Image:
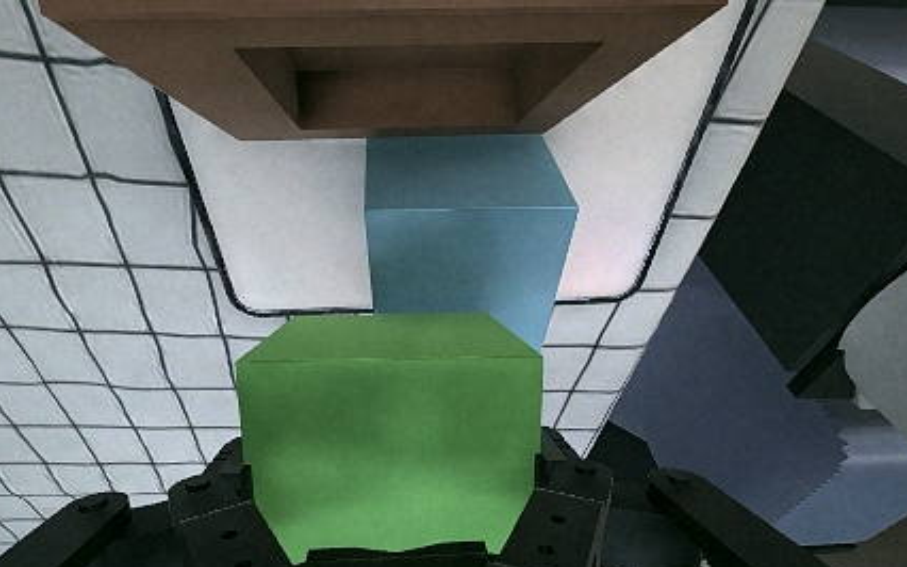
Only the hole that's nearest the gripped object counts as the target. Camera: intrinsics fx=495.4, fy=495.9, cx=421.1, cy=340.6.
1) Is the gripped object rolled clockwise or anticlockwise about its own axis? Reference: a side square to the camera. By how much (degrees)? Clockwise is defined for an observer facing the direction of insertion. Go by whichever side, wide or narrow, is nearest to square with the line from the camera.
0 deg
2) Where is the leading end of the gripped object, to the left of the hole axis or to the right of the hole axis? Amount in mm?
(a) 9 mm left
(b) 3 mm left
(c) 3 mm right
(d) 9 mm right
a
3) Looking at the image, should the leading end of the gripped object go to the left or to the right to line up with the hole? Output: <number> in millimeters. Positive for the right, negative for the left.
9
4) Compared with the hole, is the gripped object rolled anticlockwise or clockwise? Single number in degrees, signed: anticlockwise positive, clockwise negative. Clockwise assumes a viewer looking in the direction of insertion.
0
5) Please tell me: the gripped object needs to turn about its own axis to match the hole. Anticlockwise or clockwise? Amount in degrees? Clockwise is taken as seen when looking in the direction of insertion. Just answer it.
0 deg
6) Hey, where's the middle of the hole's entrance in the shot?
(414, 97)
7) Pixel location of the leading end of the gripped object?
(391, 329)
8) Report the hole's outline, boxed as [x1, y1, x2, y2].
[230, 41, 606, 130]
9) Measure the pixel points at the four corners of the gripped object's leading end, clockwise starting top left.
(232, 361), (293, 315), (487, 310), (545, 351)
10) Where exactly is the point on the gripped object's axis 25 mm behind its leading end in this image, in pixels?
(394, 409)
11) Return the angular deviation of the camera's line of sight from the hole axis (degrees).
75
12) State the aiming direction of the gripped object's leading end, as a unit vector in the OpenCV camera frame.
[-0.02, -0.98, -0.20]
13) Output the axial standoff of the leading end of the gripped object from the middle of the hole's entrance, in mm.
64
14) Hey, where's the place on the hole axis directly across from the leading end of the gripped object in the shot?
(422, 327)
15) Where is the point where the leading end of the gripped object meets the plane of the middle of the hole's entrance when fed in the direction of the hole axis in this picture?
(380, 96)
